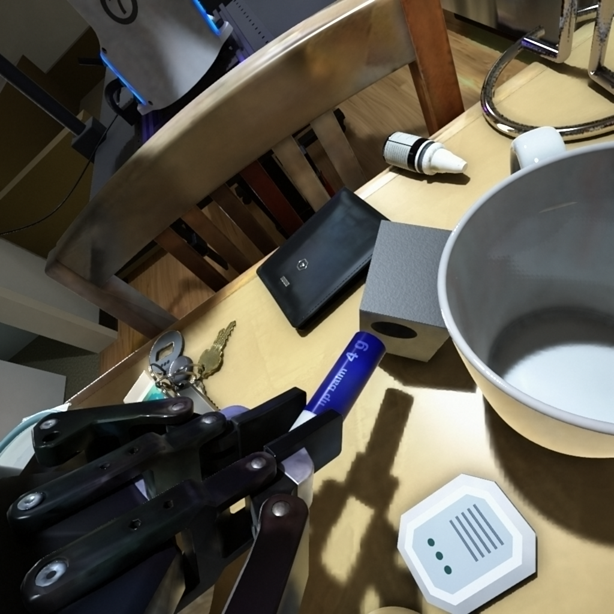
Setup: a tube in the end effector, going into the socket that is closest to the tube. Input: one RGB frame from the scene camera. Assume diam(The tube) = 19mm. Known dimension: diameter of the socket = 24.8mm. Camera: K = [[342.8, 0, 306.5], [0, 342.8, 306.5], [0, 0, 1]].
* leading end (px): (370, 342)
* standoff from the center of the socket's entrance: 9.3 mm
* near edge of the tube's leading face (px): (373, 334)
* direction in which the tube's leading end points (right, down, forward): [0.56, -0.68, 0.48]

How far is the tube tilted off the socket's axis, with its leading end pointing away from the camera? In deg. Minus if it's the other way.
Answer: +17

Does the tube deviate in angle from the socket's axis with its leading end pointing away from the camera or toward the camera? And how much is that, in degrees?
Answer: away, 17 degrees
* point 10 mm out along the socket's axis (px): (389, 347)
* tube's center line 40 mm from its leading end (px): (332, 402)
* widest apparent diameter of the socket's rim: 47 px
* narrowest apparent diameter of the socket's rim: 14 px

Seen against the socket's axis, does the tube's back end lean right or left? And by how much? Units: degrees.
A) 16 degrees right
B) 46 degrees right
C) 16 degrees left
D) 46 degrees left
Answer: C
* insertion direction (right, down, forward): [0.28, -0.91, 0.31]
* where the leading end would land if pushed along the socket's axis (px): (373, 327)
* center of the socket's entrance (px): (393, 330)
